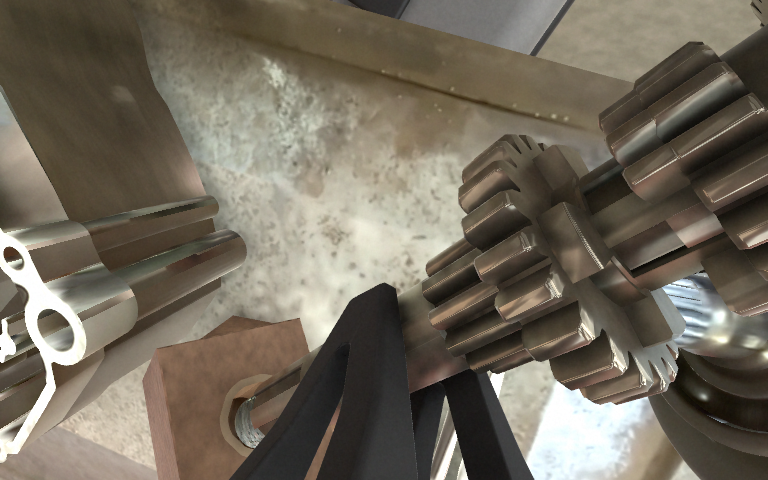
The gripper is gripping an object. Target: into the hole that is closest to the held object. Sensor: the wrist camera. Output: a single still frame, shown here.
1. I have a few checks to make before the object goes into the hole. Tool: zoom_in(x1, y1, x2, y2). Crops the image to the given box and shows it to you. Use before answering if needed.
zoom_in(190, 320, 350, 480)
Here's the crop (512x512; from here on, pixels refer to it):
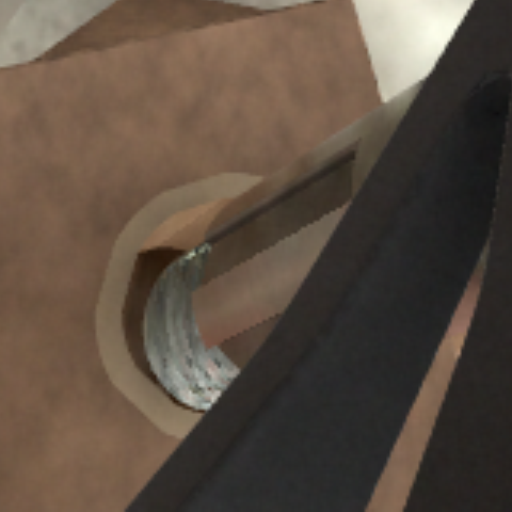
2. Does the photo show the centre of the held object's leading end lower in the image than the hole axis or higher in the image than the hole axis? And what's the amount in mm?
Lower, 1.8 mm
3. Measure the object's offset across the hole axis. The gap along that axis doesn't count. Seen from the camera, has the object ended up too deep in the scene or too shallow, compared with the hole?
Too shallow
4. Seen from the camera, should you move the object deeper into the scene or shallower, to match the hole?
Deeper
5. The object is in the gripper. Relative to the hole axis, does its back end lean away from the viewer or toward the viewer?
Away
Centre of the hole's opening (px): (227,302)
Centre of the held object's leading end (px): (214,327)
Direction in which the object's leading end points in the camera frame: [-0.63, 0.49, 0.61]
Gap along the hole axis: 2.2 mm
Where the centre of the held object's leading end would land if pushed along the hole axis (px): (209,330)
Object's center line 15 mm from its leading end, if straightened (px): (258,306)
